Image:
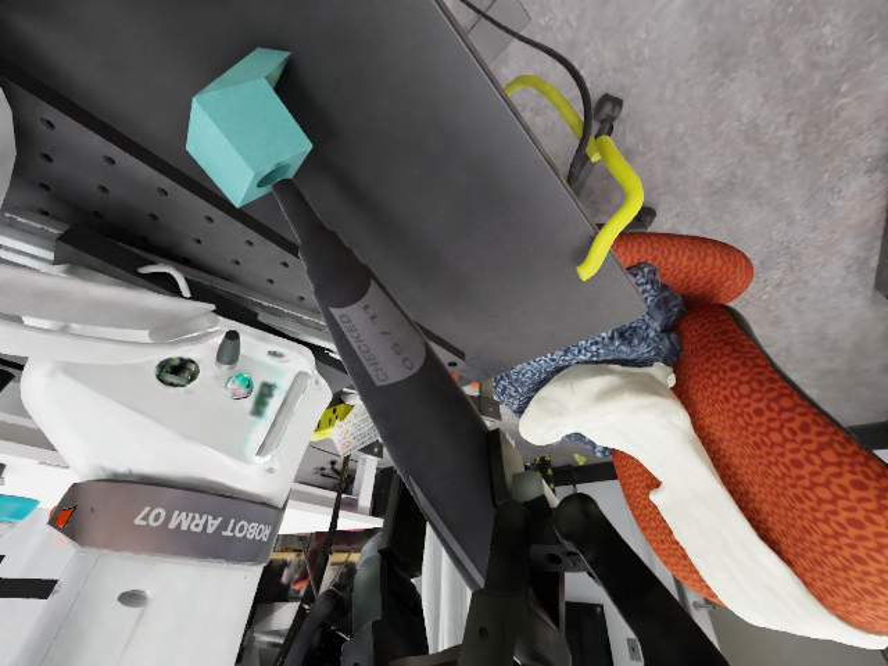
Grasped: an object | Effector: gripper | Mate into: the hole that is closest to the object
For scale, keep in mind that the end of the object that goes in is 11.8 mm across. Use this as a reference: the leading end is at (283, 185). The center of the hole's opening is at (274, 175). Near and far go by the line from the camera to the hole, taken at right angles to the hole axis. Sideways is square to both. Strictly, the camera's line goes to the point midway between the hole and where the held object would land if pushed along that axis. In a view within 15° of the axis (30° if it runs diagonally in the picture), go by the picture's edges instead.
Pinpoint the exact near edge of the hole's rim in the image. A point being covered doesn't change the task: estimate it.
(270, 171)

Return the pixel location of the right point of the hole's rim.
(291, 164)

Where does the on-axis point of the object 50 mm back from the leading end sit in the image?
(343, 284)

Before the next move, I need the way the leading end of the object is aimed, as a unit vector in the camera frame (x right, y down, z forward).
[-0.51, -0.86, -0.06]

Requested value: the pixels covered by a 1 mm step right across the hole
2.3

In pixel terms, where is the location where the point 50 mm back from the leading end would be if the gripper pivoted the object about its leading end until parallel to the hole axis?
(356, 278)

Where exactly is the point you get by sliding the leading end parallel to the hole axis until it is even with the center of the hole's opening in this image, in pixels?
(275, 175)

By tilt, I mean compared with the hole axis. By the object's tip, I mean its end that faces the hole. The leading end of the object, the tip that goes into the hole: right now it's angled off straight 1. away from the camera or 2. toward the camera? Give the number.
1

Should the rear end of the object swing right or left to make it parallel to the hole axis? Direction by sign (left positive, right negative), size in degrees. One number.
-6.9

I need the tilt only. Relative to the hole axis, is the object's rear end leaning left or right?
left

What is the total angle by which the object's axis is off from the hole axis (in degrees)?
18.2 deg
